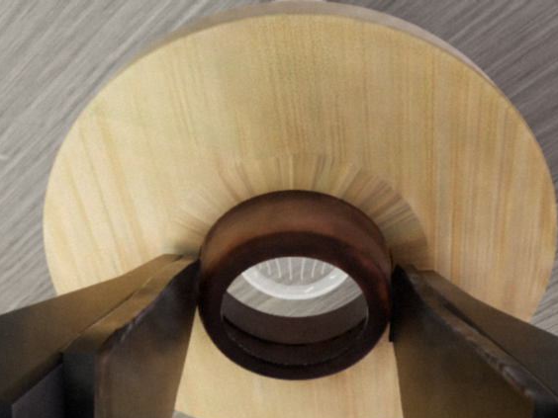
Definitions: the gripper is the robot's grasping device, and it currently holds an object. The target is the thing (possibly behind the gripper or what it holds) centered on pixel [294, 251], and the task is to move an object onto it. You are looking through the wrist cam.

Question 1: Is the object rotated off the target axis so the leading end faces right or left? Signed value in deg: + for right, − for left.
0

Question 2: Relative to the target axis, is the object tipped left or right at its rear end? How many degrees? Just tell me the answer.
0°

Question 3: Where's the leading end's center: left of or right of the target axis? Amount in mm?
left, 0.1 mm

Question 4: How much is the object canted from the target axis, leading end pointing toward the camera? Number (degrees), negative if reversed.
0

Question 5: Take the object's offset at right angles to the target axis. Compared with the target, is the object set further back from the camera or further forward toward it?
Further forward

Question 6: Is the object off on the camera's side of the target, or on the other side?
the camera's side

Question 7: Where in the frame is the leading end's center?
(294, 247)

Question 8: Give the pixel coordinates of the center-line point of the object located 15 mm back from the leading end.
(294, 282)

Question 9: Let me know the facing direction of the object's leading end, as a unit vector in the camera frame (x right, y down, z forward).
[0.04, -0.55, 0.84]

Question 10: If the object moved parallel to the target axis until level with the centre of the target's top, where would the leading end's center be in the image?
(294, 242)

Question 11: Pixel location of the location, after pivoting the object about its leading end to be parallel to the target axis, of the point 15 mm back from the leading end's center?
(294, 282)
